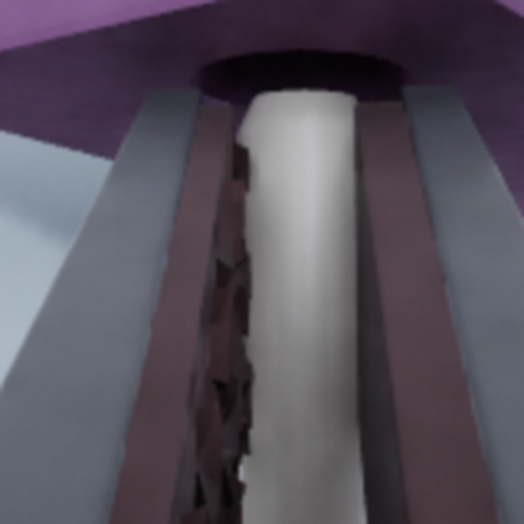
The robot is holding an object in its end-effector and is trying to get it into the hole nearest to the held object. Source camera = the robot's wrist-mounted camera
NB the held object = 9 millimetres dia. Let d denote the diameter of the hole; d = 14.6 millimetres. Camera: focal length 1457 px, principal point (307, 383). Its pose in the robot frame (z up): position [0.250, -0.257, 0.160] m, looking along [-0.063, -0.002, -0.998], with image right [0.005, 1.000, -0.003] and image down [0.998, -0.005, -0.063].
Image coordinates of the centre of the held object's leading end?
(305, 90)
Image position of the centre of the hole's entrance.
(302, 82)
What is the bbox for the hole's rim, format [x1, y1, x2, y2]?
[189, 49, 414, 110]
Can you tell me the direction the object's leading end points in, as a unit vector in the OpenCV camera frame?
[0.00, -1.00, -0.05]
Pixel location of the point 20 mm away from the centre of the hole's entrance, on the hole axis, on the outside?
(303, 383)
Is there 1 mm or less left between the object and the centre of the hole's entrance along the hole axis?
Yes
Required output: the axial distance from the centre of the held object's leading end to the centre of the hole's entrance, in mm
0.6
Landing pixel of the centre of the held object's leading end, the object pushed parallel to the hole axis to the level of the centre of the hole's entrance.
(305, 82)
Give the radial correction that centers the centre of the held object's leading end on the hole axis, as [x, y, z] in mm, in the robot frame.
[0.0, -0.2, 0.0]
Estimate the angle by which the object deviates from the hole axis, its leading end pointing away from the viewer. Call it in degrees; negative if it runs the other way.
-7
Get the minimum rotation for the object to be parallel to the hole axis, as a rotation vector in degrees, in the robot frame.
[0, -7, 0]
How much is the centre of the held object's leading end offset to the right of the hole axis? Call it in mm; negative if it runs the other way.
+0.2
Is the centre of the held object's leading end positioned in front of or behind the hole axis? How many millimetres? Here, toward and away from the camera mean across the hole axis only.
0.0 mm
